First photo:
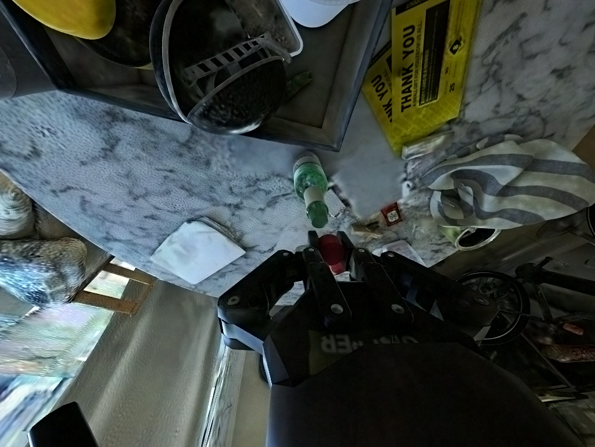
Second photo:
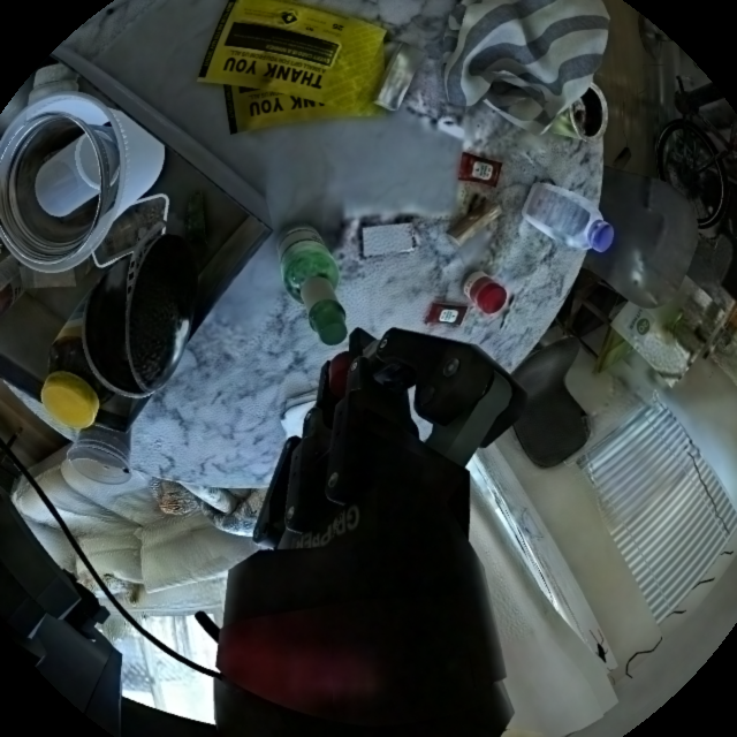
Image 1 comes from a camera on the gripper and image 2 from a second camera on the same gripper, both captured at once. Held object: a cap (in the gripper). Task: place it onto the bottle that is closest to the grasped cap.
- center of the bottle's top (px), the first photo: (319, 222)
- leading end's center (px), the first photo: (328, 245)
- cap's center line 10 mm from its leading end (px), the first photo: (329, 251)
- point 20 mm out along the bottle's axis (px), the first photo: (322, 234)
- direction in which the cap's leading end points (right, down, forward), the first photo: [0.00, -0.43, 0.90]
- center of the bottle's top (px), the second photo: (334, 334)
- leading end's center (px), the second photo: (350, 367)
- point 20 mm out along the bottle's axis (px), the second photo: (341, 354)
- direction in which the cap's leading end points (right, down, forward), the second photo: [-0.11, -0.61, 0.79]
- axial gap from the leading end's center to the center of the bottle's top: 34.4 mm
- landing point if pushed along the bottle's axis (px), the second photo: (335, 331)
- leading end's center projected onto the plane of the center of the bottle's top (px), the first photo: (322, 221)

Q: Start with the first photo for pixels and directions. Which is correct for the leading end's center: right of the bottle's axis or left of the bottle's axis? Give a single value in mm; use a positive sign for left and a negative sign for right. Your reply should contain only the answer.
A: -2.4

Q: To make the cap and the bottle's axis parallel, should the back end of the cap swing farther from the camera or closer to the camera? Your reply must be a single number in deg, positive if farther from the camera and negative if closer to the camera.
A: 13.4

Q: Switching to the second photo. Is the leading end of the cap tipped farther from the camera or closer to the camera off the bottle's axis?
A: farther

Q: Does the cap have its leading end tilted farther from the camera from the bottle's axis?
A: yes
